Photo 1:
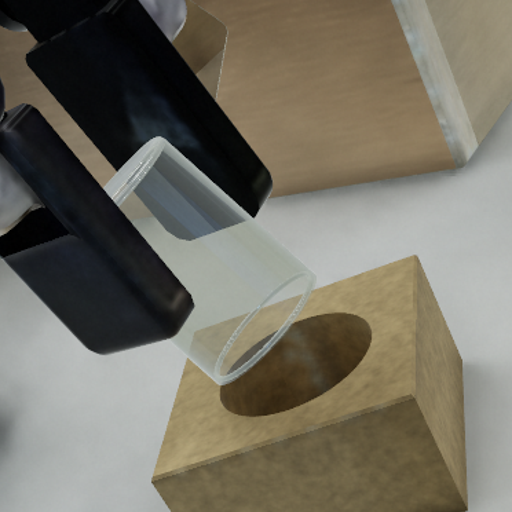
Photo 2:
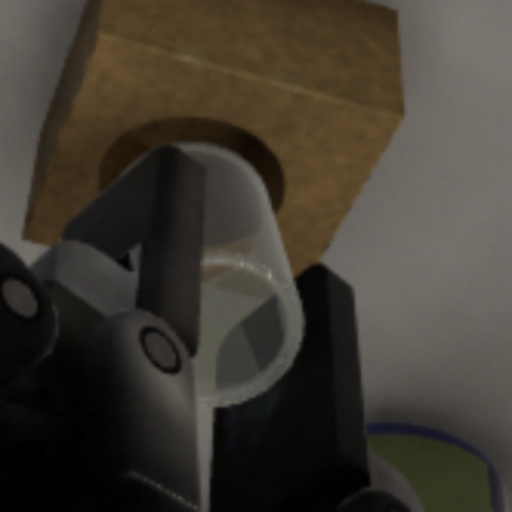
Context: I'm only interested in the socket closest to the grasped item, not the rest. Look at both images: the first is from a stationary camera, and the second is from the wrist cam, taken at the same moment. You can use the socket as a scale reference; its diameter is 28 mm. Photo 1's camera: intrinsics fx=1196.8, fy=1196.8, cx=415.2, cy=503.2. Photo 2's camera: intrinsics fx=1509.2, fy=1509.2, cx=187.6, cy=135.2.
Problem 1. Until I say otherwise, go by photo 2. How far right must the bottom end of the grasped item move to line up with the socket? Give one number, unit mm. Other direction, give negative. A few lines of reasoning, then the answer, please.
Leading end at (187, 217), socket at (191, 184)
Gap along the axis ≈ 8.1 mm
Pushed straight in, it lands at (190, 177)
Its miss has a component of 1.4 px left
Scale that way ≈ 6.74 px/mm
Offset = 1.4 / 6.74 = 0.2 mm
=> +0.2
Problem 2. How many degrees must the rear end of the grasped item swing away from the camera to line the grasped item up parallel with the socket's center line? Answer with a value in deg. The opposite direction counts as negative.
+21
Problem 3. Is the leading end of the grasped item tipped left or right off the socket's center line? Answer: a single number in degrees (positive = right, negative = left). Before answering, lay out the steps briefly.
Leading end at (187, 217)
30 mm back along its center line: (213, 325)
If it were straight, that would be at (175, 387)
The difference has a component of 33.3 px right
At about 7.81 px/mm, that's 33.3 / 7.81 = 4.3 mm
Its rear end leans asin(4.3 / 30) = 8° that way, so its leading end points left
=> -8
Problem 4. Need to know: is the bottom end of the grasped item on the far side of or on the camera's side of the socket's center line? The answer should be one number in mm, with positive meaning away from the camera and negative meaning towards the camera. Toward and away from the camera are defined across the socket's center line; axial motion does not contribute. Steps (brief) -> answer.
Photo 2: leading end at (187, 217), socket at (191, 184)
Photo 1: leading end at (265, 328), socket at (294, 362)
Let g be the gap along the axis, d the offset away from photo 2's camera, and s the offset to the right in photo 2
s ≈ -0.2 mm
In photo 2 it looks 4.7 mm out along the axis: 0.72 g + 0.69 d = 4.7
In photo 1 it looks -1.6 mm across the axis (right is positive): 1.0 d + 0.08 s = -1.6
Solving: g = 8.0 mm, d = -1.6 mm
=> -1.6
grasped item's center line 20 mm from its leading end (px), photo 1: (171, 244)
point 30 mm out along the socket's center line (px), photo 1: (211, 207)
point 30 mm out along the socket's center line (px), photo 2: (179, 345)
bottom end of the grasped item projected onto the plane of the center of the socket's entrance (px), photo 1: (286, 367)
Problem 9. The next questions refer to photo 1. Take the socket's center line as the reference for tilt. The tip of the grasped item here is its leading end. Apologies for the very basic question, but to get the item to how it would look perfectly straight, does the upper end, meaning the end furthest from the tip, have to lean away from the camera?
No
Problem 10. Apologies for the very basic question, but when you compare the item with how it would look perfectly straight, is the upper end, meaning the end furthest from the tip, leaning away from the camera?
Yes
